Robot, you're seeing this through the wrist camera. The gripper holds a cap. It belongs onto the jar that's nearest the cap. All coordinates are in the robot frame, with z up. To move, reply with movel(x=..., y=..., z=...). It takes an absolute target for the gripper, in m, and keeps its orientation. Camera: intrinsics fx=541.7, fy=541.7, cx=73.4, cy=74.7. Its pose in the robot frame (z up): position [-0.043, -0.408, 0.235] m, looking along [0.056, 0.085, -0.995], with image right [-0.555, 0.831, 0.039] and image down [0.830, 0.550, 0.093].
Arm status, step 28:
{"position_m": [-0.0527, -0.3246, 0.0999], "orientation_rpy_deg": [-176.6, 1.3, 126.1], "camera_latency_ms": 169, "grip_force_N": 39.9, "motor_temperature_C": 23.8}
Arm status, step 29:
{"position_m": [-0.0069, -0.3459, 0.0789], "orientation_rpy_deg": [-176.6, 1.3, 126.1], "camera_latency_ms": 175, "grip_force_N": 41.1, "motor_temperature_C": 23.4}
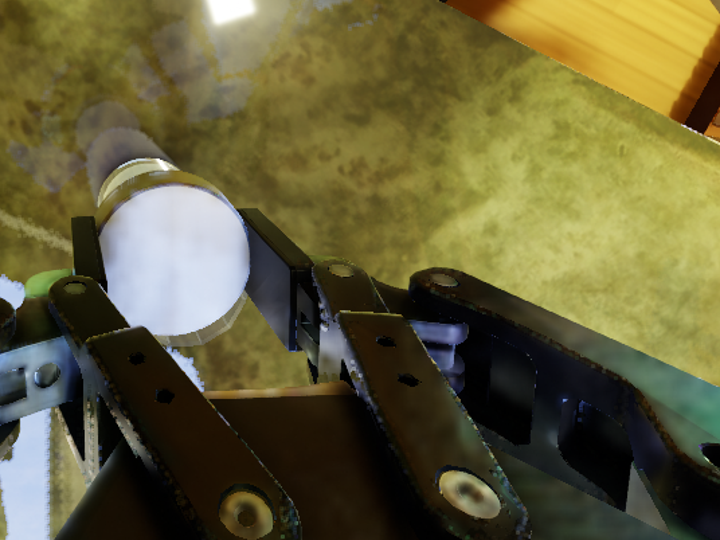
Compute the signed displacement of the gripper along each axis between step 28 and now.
[0.0458, -0.0213, -0.0210]
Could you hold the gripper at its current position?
movel(x=-0.0069, y=-0.3459, z=0.0789)
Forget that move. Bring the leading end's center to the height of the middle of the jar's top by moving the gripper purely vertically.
movel(x=-0.0069, y=-0.3459, z=0.0764)
